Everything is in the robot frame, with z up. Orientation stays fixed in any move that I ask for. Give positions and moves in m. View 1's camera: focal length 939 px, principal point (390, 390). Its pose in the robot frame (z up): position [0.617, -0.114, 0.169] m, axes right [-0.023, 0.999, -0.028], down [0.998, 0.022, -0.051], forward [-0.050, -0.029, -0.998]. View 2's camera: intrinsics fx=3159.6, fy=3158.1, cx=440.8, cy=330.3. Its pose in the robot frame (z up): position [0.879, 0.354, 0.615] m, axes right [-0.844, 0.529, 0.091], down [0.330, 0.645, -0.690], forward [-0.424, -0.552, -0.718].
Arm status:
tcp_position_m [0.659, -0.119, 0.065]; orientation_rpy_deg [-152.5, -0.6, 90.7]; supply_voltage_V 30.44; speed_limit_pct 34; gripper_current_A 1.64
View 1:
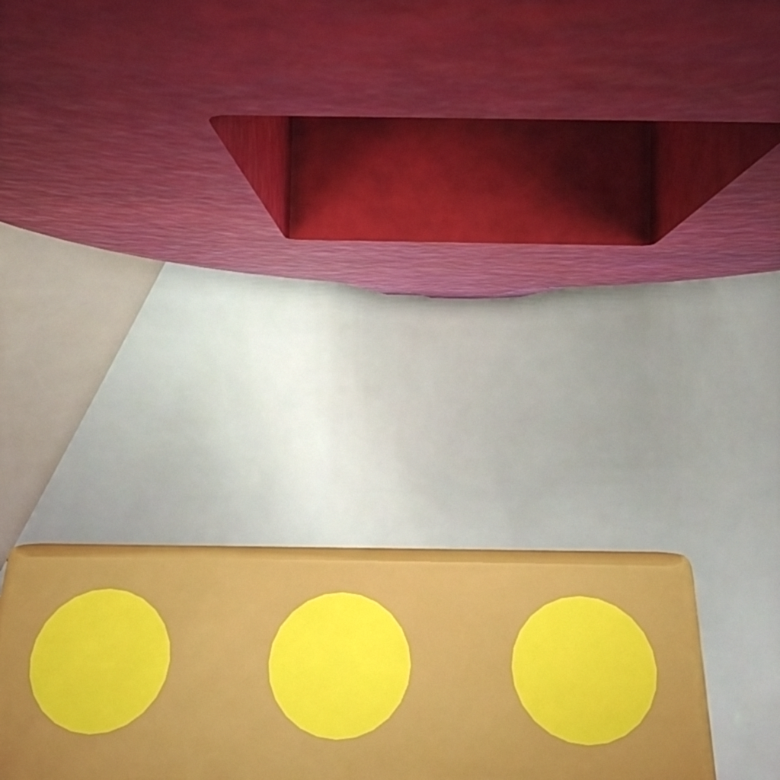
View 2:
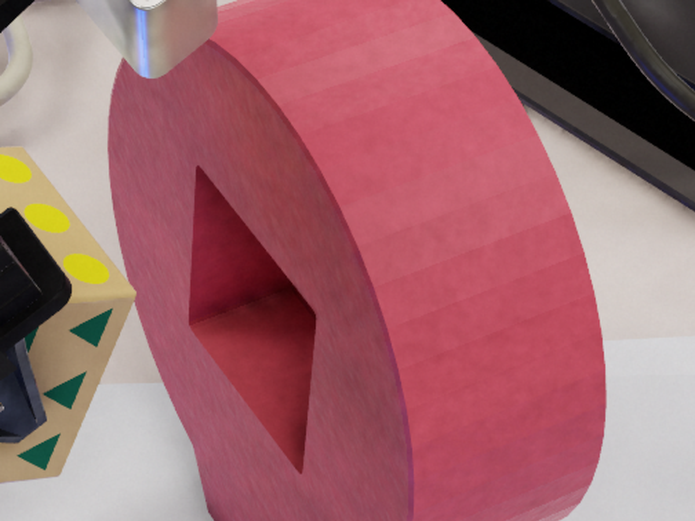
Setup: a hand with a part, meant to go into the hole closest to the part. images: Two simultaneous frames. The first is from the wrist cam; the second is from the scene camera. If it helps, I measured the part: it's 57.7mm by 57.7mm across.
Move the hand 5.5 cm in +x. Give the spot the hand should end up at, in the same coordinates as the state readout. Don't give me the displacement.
[0.714, -0.119, 0.065]

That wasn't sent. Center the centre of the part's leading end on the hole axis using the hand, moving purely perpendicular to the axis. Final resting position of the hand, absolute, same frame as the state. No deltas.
[0.659, -0.106, 0.050]

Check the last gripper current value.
1.64 A
